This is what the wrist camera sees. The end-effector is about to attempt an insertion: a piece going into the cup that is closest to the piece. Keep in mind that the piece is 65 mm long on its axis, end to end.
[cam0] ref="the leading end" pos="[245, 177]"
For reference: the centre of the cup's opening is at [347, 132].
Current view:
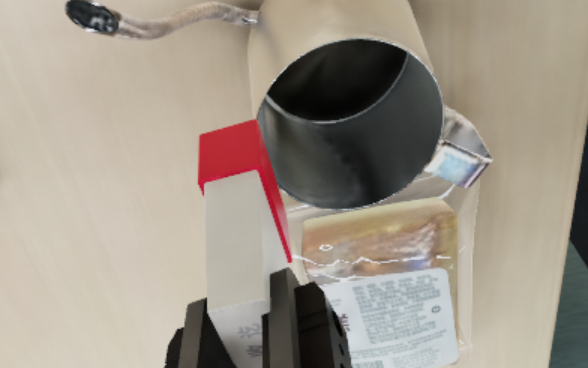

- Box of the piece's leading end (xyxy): [197, 117, 287, 228]
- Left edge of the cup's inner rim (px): [256, 142]
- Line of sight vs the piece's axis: 38°
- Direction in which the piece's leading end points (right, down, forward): [0.00, -0.74, 0.67]
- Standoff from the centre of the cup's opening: 30.1 mm
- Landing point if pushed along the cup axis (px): [247, 132]
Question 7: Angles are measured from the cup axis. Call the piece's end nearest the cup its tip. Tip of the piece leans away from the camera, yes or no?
No
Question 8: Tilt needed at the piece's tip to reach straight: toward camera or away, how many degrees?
Away, 8°
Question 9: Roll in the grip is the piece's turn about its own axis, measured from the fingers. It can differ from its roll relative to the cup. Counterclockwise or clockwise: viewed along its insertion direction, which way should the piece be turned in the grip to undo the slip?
It should be turned counterclockwise in the grip.
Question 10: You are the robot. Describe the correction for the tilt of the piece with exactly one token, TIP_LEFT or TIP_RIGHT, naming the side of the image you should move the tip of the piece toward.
TIP_RIGHT
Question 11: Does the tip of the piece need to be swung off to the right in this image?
Yes.
